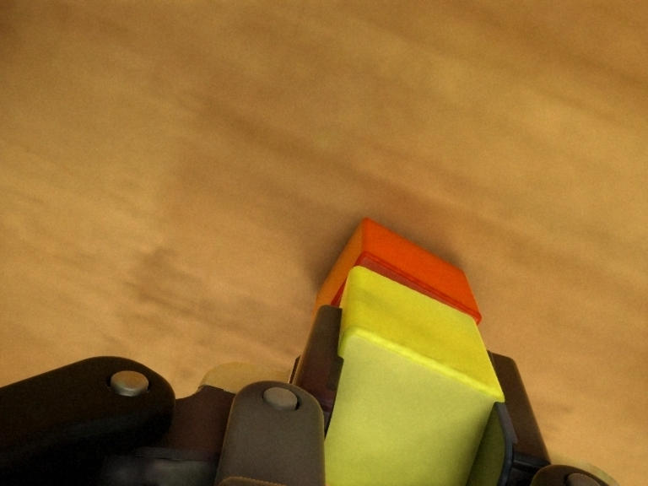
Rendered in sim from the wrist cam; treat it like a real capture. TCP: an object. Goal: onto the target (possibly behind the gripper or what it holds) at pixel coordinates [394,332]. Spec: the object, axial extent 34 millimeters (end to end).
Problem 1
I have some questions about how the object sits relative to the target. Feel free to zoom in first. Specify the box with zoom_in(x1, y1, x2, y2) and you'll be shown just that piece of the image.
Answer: zoom_in(270, 130, 590, 450)
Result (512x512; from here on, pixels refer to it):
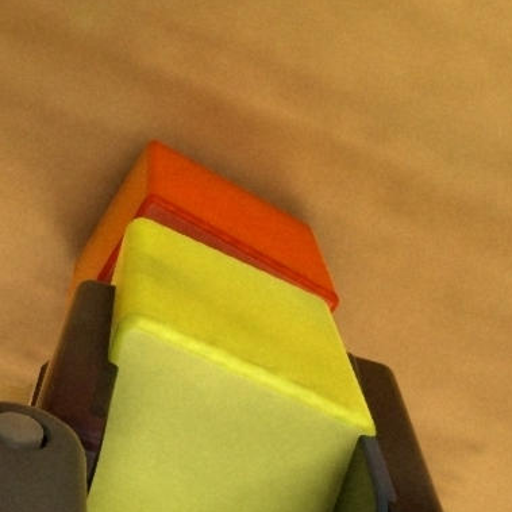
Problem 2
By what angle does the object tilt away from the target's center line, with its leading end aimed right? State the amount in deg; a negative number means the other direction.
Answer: 0
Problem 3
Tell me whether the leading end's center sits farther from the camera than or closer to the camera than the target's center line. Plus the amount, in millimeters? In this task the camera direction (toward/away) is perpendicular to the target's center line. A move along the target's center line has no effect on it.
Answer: 3.7 mm closer
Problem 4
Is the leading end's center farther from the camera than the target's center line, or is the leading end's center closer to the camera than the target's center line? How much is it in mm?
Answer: 3.7 mm closer
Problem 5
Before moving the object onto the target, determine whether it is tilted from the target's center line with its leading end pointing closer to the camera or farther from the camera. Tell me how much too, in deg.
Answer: 1° farther
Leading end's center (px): (201, 355)
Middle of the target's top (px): (198, 324)
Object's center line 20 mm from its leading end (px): (206, 428)
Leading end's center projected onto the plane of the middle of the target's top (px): (196, 301)
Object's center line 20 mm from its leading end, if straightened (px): (207, 432)
